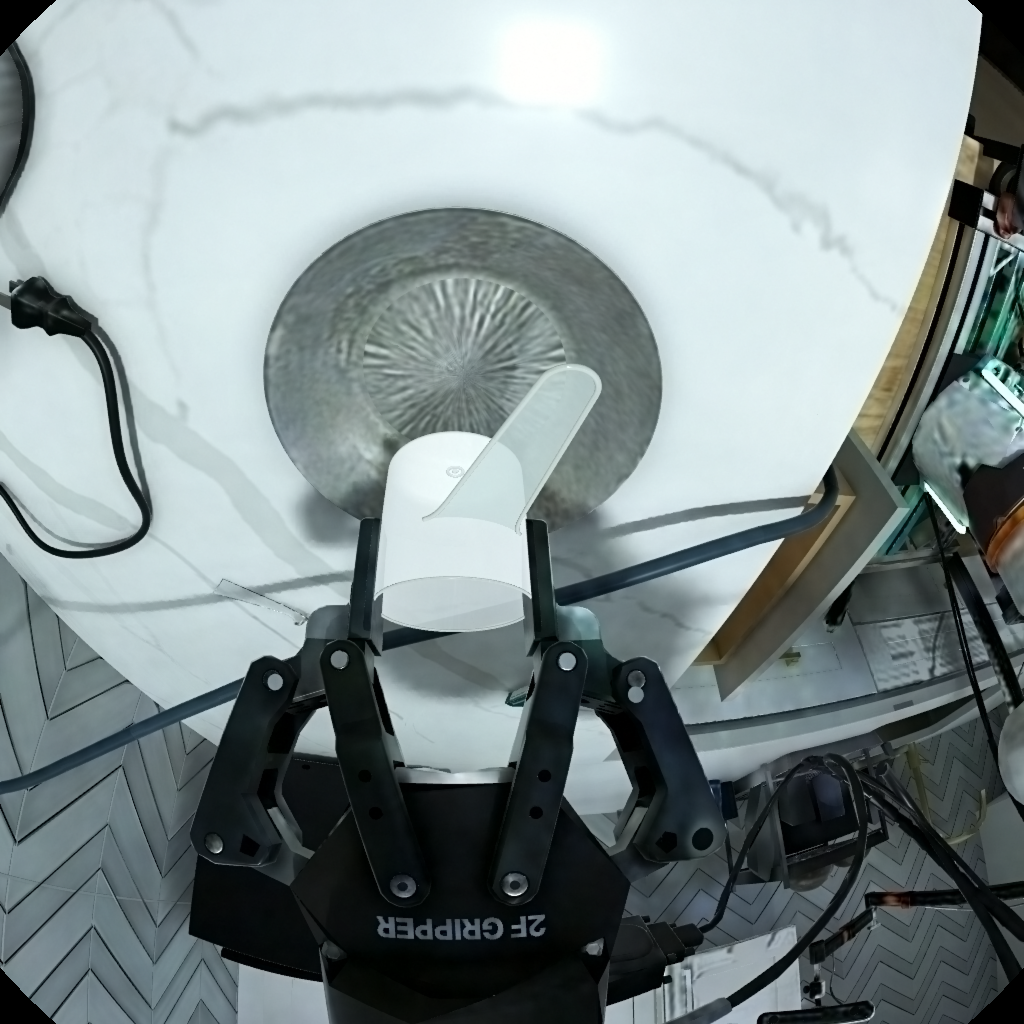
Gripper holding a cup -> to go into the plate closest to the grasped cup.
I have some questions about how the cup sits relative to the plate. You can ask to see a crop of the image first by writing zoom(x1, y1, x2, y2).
zoom(180, 0, 800, 620)
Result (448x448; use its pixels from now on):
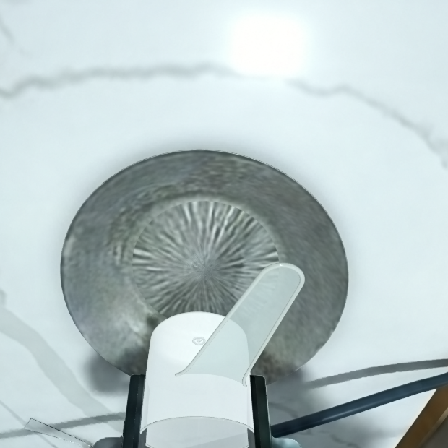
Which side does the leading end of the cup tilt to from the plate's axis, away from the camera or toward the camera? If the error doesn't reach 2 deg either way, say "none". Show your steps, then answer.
Leading end at [198, 339]
30 mm back along its center line: [197, 398]
If it were straight, that would be at [193, 389]
The difference has a component of 10.1 px away from the camera
At about 1.54 px/mm, that's 10.1 / 1.54 = 6.6 mm
Its tail end leans asin(6.6 / 30) = 13° that way, so its leading end points toward the camera
=> Toward
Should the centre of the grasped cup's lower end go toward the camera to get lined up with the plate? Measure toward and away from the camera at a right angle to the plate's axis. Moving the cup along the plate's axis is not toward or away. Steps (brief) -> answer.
Leading end at [198, 339], plate at [200, 299]
Gap along the axis ≈ 6.8 mm
Pushed straight in, it lands at [200, 330]
Its miss has a component of 30.7 px away from the camera
Scale that way ≈ 1.71 px/mm
Offset = 30.7 / 1.71 = 18.0 mm
=> Yes
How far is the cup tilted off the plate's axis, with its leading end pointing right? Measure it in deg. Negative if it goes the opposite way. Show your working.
Leading end at [198, 339]
30 mm back along its center line: [197, 398]
If it were straight, that would be at [193, 389]
The difference has a component of 5.8 px right
At about 2.42 px/mm, that's 5.8 / 2.42 = 2.4 mm
Its tail end leans asin(2.4 / 30) = 5° that way, so its leading end points left
=> -5
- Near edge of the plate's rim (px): [223, 153]
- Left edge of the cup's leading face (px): [152, 337]
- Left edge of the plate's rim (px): [63, 286]
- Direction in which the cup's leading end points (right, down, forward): [-0.05, -0.86, 0.51]
